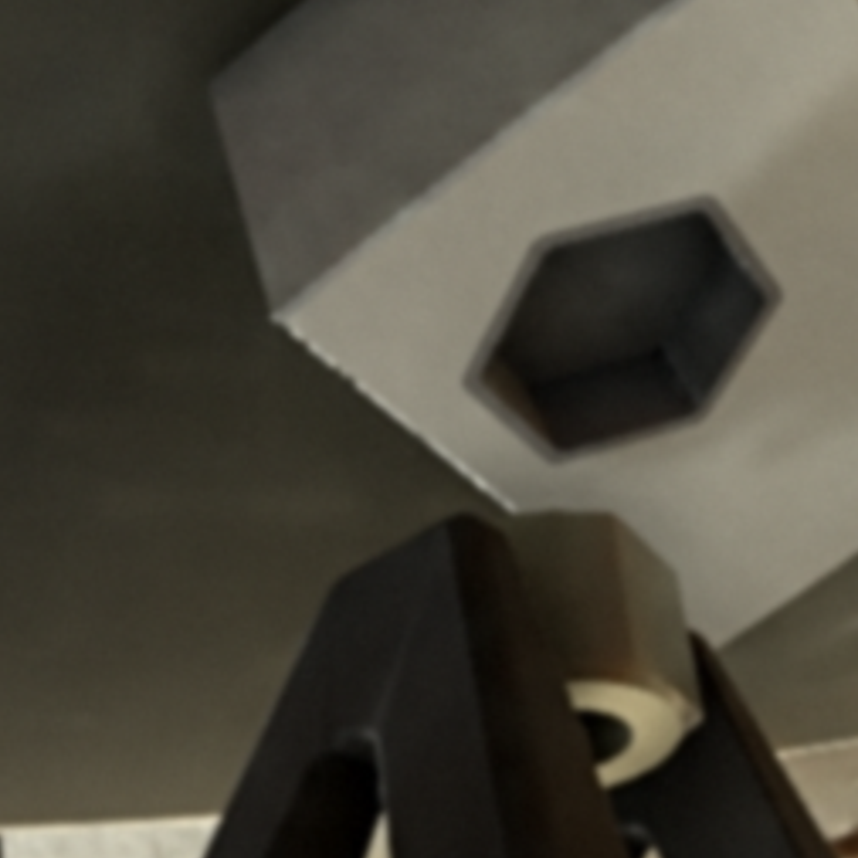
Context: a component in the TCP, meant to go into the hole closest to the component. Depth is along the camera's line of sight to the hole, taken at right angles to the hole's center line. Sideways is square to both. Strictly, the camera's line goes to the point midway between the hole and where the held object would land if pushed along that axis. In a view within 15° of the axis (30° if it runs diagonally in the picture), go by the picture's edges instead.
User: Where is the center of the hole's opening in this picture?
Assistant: (627, 337)
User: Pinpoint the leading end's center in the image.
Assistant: (540, 579)
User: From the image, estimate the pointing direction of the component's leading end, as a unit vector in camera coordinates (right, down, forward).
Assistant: [-0.04, -0.76, 0.64]
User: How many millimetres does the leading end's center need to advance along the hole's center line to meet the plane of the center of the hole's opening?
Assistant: 7 mm
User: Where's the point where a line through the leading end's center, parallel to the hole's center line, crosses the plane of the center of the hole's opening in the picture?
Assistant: (511, 511)
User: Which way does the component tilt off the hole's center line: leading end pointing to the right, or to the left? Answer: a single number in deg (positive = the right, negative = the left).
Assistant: 13.9
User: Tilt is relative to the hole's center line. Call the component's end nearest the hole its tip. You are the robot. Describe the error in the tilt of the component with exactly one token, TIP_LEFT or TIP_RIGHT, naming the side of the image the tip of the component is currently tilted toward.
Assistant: TIP_RIGHT
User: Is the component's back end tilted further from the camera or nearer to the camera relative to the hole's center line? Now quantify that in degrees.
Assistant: 0.9 degrees further
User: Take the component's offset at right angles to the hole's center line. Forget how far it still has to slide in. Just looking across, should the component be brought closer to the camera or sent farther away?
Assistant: closer
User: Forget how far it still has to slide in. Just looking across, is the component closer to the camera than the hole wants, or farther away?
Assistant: farther away
